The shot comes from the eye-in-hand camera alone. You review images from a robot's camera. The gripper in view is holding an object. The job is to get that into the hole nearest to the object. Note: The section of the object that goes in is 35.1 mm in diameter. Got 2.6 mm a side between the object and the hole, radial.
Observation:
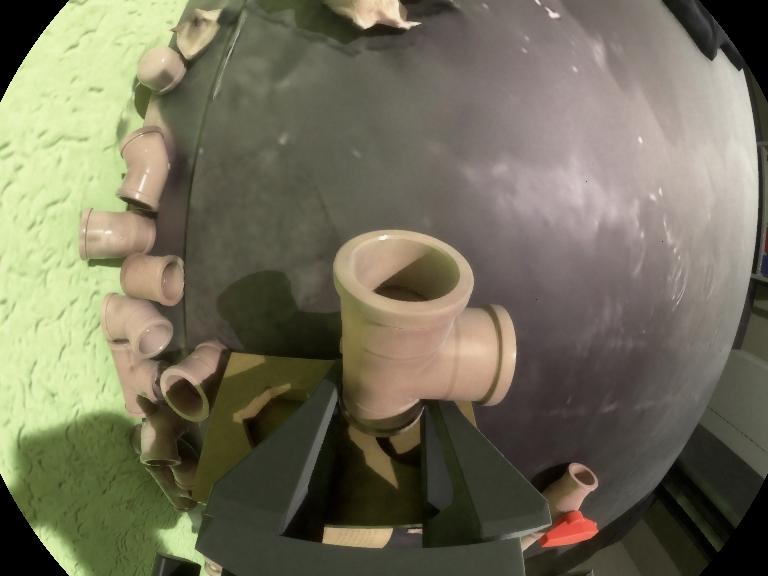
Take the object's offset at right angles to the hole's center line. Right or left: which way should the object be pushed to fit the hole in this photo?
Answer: It should be pushed to the right.
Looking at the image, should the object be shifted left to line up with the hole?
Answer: No
